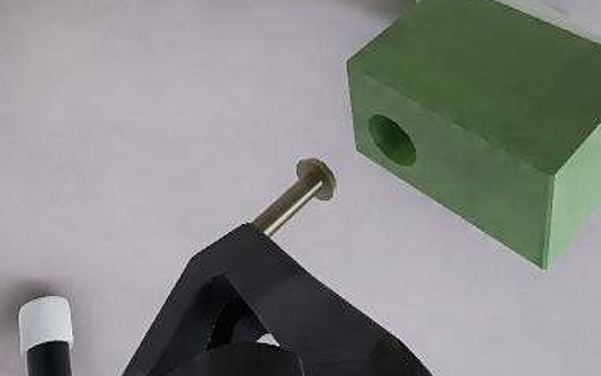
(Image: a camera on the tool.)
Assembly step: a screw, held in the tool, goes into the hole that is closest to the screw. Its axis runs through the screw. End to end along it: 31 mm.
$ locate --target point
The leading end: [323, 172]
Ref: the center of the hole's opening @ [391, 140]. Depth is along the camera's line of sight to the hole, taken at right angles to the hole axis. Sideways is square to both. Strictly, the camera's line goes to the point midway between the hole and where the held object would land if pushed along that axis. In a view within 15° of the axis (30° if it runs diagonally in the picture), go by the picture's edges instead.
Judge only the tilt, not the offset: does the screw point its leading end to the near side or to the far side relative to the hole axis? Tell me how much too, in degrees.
7.6° to the far side

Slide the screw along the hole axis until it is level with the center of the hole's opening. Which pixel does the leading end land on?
[362, 137]

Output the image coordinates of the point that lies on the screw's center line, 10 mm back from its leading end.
[293, 200]

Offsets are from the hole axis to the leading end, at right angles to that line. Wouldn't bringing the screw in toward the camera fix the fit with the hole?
Yes

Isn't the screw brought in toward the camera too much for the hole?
No

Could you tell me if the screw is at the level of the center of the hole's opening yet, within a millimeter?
No

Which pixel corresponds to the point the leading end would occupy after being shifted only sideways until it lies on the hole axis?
[351, 177]

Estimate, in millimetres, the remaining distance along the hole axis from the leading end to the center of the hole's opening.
13 mm
